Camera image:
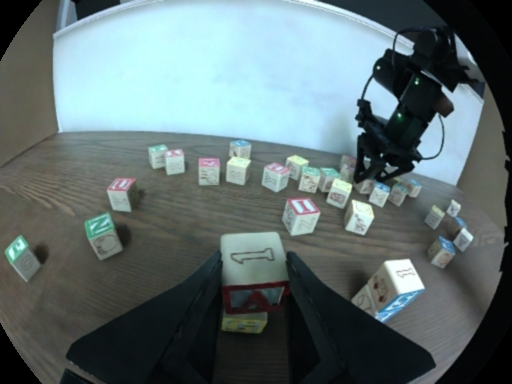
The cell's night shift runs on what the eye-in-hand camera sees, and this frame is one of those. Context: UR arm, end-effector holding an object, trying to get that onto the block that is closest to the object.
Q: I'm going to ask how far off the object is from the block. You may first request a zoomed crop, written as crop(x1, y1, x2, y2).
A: crop(190, 250, 310, 370)
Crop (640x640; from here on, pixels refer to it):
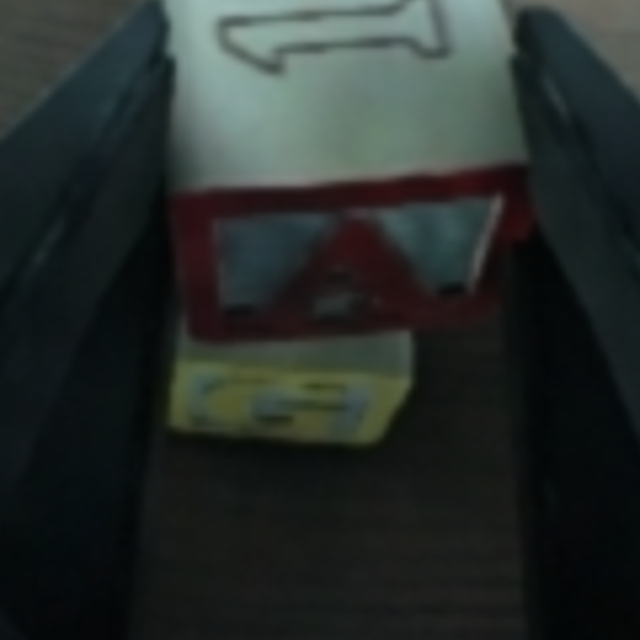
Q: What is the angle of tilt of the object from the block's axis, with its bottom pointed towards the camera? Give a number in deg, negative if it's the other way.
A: 1
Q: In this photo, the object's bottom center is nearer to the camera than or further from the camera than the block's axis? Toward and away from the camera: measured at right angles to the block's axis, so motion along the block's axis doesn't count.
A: nearer
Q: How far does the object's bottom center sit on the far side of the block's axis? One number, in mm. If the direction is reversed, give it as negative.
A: -5.0
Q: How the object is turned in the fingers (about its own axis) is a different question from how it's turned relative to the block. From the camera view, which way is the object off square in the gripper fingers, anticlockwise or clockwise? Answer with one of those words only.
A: anticlockwise
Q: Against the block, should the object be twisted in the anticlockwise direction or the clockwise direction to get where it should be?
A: clockwise
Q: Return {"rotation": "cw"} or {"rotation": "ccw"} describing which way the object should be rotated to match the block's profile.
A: {"rotation": "cw"}
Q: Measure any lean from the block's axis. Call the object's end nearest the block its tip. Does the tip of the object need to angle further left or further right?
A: Further left
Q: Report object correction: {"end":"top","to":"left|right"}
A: {"end":"top","to":"right"}
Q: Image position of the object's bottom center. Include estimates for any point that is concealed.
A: (326, 210)
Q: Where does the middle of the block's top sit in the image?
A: (293, 261)
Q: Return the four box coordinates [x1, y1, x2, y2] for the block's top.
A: [161, 148, 411, 379]
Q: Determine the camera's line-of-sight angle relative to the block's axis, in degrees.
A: 27
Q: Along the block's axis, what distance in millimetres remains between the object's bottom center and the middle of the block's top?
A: 23.7 mm
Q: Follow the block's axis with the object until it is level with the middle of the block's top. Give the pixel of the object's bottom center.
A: (304, 299)
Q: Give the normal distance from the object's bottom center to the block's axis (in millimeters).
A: 5.5
